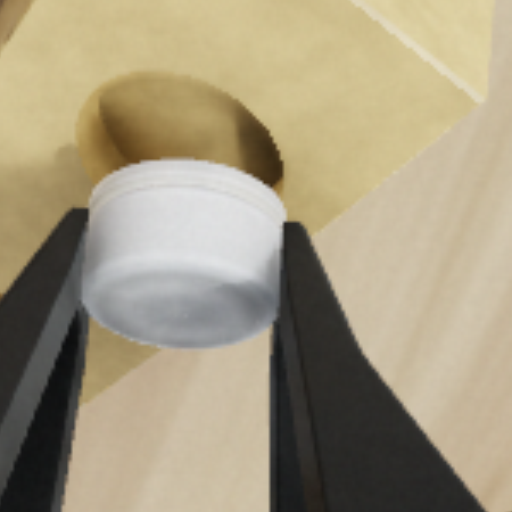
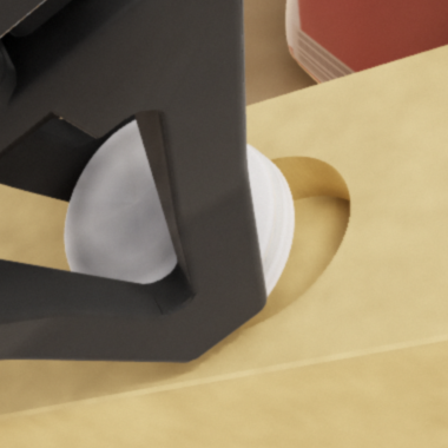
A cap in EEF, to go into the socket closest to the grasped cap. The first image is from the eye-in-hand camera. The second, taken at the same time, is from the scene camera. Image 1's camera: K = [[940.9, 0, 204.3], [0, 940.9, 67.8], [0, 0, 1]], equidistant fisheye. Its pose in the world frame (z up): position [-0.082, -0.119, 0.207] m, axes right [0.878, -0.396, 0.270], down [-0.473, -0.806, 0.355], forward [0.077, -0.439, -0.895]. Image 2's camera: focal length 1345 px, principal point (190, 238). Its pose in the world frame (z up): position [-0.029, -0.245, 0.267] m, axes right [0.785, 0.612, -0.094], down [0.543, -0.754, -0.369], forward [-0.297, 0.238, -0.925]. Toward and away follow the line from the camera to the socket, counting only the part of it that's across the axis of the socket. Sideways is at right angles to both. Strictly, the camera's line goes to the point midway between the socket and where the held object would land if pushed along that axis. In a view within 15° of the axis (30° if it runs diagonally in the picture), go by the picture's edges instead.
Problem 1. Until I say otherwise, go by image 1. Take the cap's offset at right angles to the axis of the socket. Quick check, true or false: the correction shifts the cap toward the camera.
True
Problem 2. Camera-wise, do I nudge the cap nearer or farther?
nearer
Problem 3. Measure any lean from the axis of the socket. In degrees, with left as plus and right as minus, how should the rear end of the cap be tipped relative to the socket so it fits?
+16.3°
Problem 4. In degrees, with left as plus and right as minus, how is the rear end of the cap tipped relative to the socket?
-16.3°
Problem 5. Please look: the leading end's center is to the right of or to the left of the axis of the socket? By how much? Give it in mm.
Right, 4.9 mm
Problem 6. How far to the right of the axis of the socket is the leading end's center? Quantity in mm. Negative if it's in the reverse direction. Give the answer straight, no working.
4.9
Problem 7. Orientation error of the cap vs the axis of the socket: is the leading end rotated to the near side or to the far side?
Near side
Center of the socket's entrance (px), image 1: (177, 161)
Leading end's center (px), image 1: (186, 217)
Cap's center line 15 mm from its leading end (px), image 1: (179, 305)
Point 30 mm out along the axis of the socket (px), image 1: (106, 305)
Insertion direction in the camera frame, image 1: [0.29, -0.56, 0.77]
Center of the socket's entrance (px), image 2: (248, 242)
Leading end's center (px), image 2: (208, 243)
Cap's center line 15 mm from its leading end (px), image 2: (141, 206)
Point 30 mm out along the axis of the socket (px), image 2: (136, 107)
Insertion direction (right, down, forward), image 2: [0.53, 0.62, 0.58]
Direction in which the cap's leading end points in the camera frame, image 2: [0.61, 0.34, 0.71]
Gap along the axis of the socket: 7.1 mm
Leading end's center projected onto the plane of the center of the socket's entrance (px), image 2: (233, 273)
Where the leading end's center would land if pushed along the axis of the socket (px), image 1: (200, 186)
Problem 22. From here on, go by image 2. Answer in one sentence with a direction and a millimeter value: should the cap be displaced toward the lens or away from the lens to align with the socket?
It should be displaced 3.3 mm away from the lens.
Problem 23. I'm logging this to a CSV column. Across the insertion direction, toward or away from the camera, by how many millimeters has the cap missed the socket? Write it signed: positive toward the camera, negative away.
3.3
